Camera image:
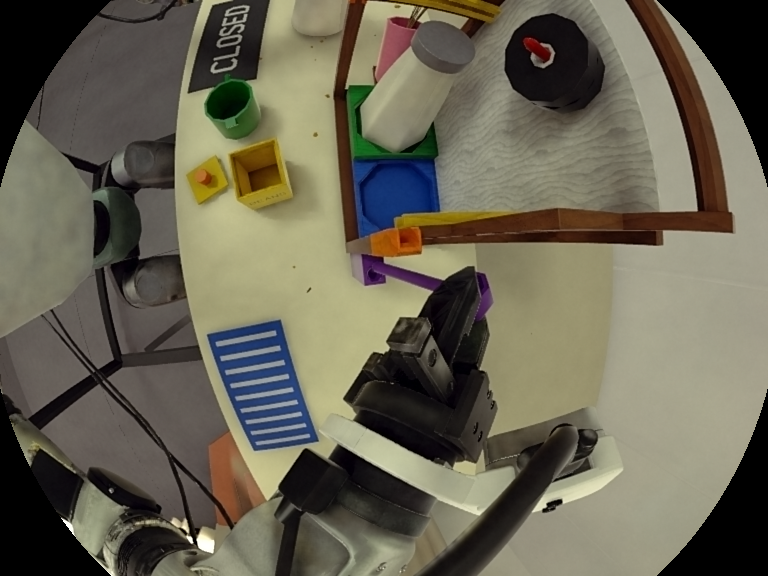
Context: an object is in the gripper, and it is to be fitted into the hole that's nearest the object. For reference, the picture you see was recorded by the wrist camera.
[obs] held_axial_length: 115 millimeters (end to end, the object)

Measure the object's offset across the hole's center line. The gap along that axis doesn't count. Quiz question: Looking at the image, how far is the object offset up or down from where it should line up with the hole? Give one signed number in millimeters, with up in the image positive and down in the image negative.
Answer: +7.0 mm

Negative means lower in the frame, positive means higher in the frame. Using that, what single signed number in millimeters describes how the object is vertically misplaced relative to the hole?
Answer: +7.0 mm

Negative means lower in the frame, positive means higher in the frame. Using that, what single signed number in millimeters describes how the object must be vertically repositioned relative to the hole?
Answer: -7.0 mm

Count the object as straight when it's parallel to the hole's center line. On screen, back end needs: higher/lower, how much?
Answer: Higher, 7°

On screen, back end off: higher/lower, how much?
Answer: Lower, 7°

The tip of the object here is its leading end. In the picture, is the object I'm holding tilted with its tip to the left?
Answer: Yes

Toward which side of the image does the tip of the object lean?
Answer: Left
